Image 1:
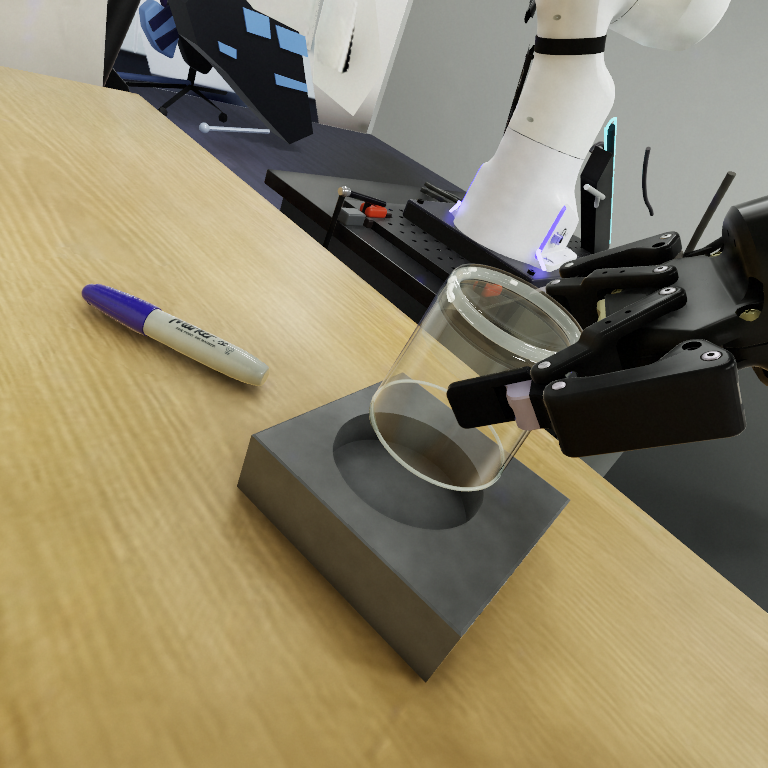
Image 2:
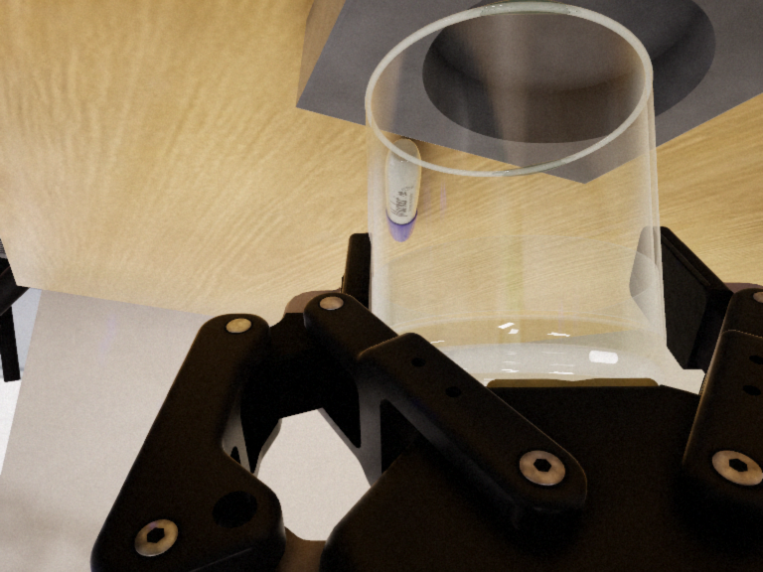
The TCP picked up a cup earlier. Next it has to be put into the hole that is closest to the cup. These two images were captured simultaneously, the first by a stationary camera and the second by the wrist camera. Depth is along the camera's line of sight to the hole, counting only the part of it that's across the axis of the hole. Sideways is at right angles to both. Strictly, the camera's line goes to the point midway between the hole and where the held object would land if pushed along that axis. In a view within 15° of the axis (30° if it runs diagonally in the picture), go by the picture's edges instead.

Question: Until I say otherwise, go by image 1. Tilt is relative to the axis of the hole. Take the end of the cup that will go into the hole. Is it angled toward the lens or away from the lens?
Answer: Away from the lens
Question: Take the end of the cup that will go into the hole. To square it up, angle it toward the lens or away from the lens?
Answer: Toward the lens
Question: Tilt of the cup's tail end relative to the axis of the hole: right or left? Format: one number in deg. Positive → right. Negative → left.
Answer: 4.1
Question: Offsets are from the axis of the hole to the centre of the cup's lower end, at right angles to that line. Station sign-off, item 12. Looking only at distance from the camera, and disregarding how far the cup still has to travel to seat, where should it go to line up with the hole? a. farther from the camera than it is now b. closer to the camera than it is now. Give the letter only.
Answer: b
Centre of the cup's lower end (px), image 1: (437, 433)
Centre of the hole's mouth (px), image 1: (409, 465)
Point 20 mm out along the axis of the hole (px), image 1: (423, 438)
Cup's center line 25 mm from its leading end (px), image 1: (458, 401)
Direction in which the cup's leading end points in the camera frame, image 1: [-0.39, 0.73, 0.57]
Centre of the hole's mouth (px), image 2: (560, 77)
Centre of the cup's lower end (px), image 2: (503, 103)
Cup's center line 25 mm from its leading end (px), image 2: (505, 178)
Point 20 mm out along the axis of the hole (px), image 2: (559, 135)
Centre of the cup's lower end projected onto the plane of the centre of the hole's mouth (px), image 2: (504, 62)
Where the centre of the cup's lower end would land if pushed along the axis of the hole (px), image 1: (427, 451)
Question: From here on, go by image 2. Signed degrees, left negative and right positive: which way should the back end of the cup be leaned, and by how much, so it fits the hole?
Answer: -3.5°
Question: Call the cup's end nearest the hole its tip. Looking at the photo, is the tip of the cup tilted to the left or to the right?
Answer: To the left.
